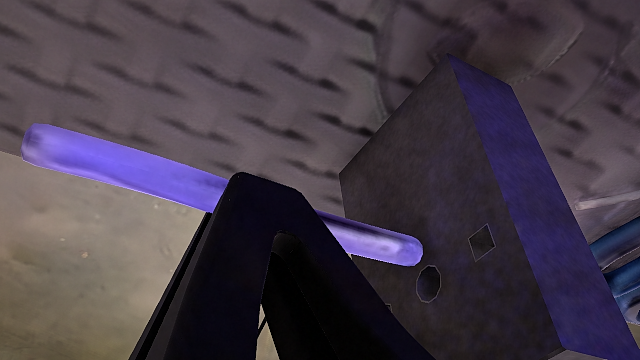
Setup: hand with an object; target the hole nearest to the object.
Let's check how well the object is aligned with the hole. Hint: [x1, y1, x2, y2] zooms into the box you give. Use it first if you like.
[280, 140, 480, 340]
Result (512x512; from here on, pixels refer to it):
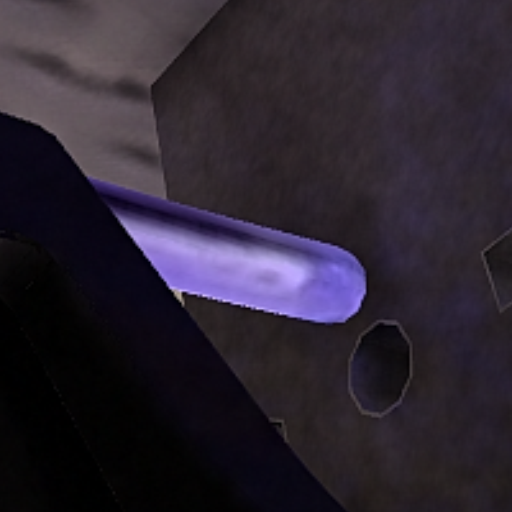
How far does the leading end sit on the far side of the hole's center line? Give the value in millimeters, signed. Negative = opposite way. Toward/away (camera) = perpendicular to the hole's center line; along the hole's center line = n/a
-1
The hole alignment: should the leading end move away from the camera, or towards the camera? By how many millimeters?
1 mm away
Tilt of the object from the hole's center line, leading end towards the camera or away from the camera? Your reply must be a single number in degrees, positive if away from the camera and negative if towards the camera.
4.4
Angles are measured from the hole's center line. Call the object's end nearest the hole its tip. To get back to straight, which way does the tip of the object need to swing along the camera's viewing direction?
Toward the camera
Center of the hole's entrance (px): [379, 367]
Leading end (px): [348, 290]
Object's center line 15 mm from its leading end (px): [215, 252]
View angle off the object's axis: 48.0°
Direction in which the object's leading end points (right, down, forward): [0.81, 0.27, 0.51]
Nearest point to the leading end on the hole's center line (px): [326, 352]
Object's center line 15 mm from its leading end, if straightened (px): [208, 247]
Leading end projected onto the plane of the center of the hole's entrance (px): [400, 306]
